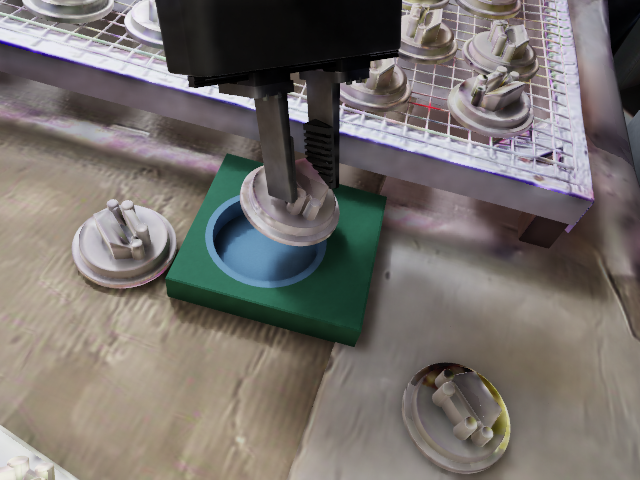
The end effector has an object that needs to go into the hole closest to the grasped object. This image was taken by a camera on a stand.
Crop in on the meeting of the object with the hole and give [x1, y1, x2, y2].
[170, 100, 410, 340]
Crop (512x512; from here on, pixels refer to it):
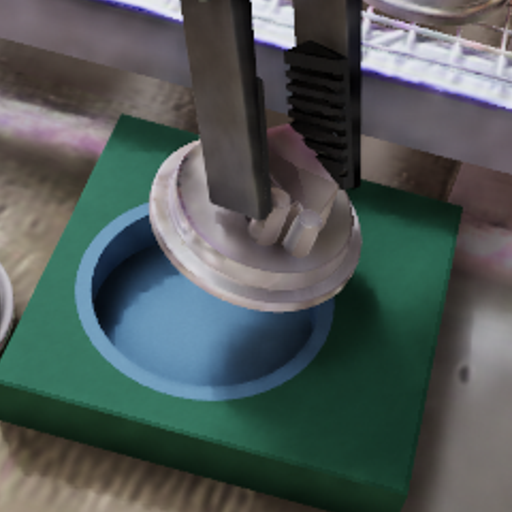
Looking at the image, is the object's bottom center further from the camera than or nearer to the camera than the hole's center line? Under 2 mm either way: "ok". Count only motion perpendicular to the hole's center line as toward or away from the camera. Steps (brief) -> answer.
Bottom at (255, 224), hole at (207, 290)
Gap along the axis ≈ 23.4 mm
Pushed straight in, it lands at (247, 271)
Its miss has a component of 24.9 px further from the camera
Scale that way ≈ 2.43 px/mm
Offset = 24.9 / 2.43 = 10.2 mm
Final answer: further
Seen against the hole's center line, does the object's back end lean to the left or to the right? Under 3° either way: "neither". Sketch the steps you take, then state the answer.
Bottom at (255, 224)
20 mm back along its center line: (274, 182)
If it were straight, that would be at (263, 180)
The difference has a component of 11.3 px to the right
At about 3.37 px/mm, that's 11.3 / 3.37 = 3.4 mm
Its back end leans asin(3.4 / 20) = 10° that way, so its bottom points to the left
Final answer: right
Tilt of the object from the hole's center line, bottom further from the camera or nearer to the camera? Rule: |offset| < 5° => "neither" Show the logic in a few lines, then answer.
Bottom at (255, 224)
20 mm back along its center line: (274, 182)
If it were straight, that would be at (263, 180)
The difference has a component of 1.2 px further from the camera
At about 2.45 px/mm, that's 1.2 / 2.45 = 0.5 mm
Its back end leans asin(0.5 / 20) = 1° that way, so its bottom points nearer to the camera
Final answer: neither
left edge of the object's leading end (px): (149, 195)
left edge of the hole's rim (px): (92, 273)
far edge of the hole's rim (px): (221, 207)
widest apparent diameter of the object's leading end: 218 px
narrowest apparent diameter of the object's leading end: 157 px
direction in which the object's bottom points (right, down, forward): [-0.32, 0.59, 0.74]
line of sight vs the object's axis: 44°
